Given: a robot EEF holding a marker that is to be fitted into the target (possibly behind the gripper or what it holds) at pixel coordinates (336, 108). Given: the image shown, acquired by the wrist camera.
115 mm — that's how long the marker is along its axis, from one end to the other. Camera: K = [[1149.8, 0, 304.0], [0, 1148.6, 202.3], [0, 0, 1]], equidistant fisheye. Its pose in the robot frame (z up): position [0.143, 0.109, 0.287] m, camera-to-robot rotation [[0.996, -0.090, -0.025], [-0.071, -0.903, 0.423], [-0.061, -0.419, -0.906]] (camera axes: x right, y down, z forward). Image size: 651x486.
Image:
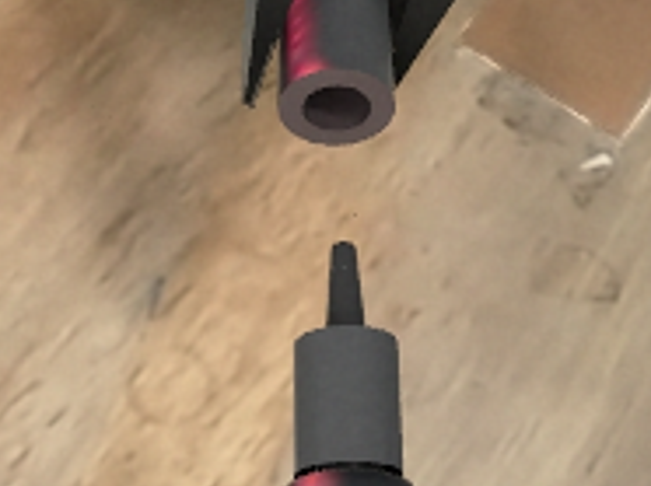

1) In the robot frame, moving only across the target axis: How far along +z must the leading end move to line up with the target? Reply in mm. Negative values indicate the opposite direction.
-3.0
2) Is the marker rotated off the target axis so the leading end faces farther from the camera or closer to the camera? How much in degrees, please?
Closer, 8°
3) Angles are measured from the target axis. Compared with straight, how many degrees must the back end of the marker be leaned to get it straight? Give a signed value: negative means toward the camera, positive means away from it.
-8°
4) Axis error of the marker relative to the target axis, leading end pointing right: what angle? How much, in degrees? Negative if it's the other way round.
0
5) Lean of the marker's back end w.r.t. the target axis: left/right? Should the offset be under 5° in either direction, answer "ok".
ok
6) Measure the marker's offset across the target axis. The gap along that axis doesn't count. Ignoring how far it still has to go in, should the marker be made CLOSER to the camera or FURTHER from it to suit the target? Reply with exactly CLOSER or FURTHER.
FURTHER
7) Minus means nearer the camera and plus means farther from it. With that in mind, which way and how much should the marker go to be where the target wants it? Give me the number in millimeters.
+3.1 mm
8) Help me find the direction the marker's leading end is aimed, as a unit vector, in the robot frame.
[0.06, 1.00, -0.07]
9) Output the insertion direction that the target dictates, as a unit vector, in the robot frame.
[0.06, 0.98, -0.20]
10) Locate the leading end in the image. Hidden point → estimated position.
(343, 245)
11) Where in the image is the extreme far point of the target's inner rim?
(337, 131)
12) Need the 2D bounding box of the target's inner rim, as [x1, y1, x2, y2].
[301, 85, 371, 130]
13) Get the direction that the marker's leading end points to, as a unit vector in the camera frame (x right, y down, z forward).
[-0.01, -0.88, 0.48]
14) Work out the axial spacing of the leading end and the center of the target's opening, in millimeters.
23.6 mm
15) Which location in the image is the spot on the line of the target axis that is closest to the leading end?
(340, 260)
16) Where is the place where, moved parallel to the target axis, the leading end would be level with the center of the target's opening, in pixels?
(339, 92)
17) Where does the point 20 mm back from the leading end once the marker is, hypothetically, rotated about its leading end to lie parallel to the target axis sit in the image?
(347, 401)
